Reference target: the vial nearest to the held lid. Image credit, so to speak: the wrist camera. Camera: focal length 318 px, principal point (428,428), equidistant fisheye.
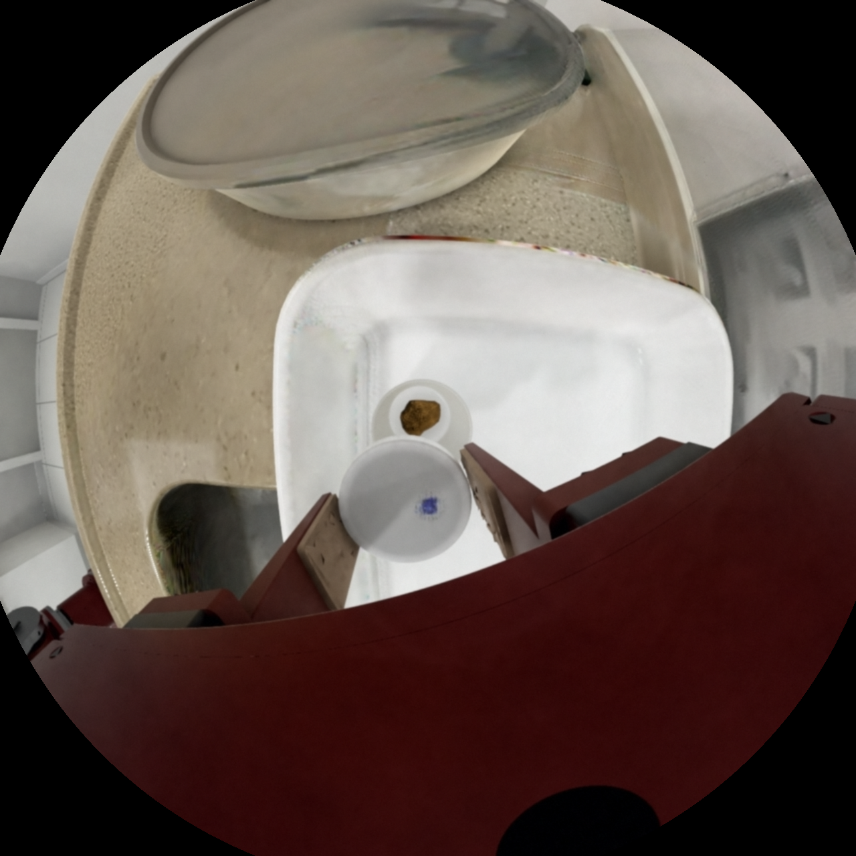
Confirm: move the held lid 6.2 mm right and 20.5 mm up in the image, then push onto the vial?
Yes. It's already straight, so go ahead.
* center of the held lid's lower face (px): (405,497)
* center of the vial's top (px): (422,430)
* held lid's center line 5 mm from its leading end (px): (405,502)
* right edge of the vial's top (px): (473,430)
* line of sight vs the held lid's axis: 20 degrees
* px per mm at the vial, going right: 2.6
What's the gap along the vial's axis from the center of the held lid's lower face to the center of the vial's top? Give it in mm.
Can't tell exactly when looking along the axis: roughly 8 to 21 mm. A side view would settle it.
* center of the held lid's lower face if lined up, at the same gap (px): (423,438)
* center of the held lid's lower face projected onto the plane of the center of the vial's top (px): (406,481)
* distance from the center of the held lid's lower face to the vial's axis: 21.4 mm
